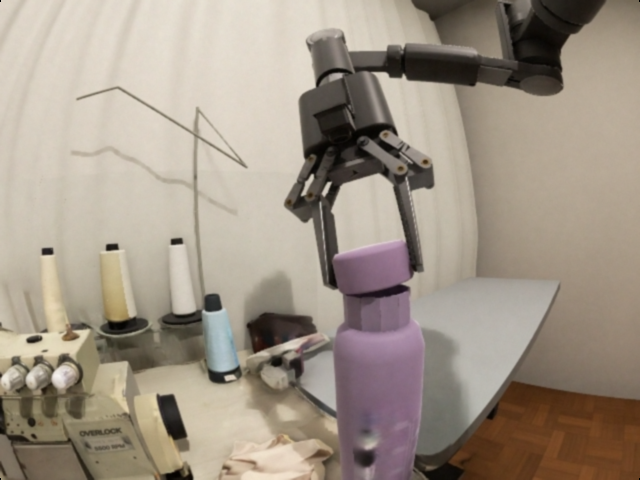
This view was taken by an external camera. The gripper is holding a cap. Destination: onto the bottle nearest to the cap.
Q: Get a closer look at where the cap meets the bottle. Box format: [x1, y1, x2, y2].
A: [310, 220, 420, 330]
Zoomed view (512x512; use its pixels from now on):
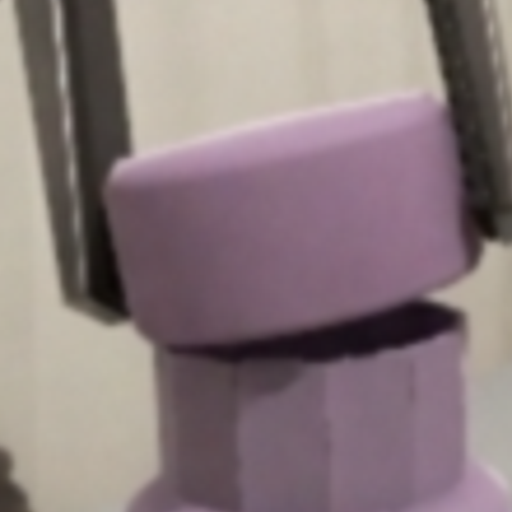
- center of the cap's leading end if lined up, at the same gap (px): (309, 294)
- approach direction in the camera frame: [0.08, 1.00, 0.02]
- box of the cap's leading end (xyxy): [136, 248, 485, 347]
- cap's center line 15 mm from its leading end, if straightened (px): (304, 199)
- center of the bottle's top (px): (311, 325)

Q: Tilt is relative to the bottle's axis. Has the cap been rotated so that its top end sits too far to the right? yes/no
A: no
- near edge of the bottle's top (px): (313, 363)
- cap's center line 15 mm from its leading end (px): (289, 201)
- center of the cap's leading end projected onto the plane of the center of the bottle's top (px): (311, 325)

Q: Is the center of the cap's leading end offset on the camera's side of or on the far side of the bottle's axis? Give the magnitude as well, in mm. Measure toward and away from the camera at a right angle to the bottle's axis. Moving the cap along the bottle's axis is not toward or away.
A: Can't tell exactly from this view: somewhere between 6 mm to the camera's side and 9 mm to the far side. I'd look again from closer, or from another side.
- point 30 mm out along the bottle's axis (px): (300, 134)
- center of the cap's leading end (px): (310, 294)
